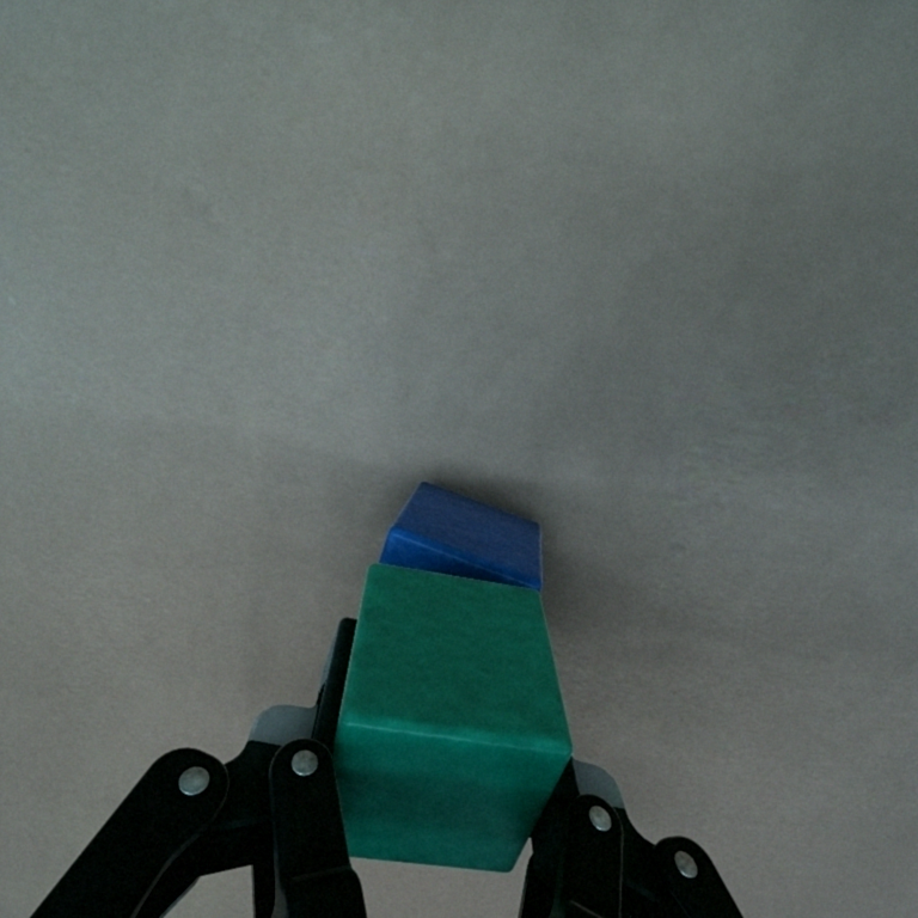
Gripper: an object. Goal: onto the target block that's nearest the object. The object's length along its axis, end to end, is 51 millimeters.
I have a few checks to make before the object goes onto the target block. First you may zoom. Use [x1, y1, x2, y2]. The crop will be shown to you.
[240, 470, 680, 910]
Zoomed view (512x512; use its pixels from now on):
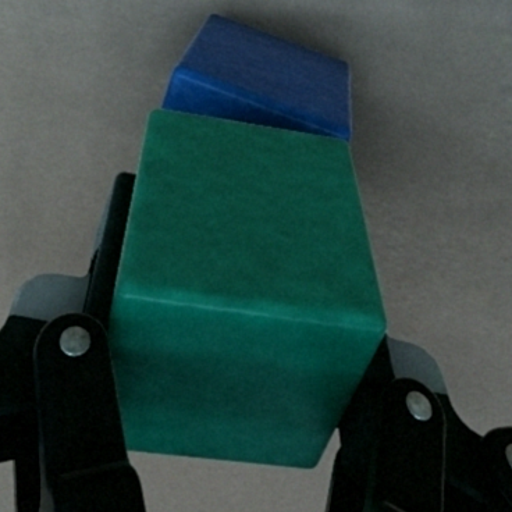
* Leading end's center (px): (230, 194)
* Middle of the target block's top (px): (234, 176)
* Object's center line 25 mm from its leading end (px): (229, 277)
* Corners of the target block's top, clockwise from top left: (173, 67), (353, 133), (291, 278), (125, 215)
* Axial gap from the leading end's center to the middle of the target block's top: 0.0091 m
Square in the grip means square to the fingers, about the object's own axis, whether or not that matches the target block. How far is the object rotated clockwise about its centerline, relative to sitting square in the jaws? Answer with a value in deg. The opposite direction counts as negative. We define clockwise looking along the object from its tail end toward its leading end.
-6
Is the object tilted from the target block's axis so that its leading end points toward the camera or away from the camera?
Toward
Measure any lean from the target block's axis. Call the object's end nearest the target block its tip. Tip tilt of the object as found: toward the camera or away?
As found, the tip is tilted 11° toward the camera.
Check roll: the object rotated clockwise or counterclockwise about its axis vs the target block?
Counterclockwise
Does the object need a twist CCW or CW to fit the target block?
It needs a 5° twist CW.
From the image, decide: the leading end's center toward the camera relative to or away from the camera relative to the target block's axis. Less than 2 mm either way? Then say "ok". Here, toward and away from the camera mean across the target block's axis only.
ok
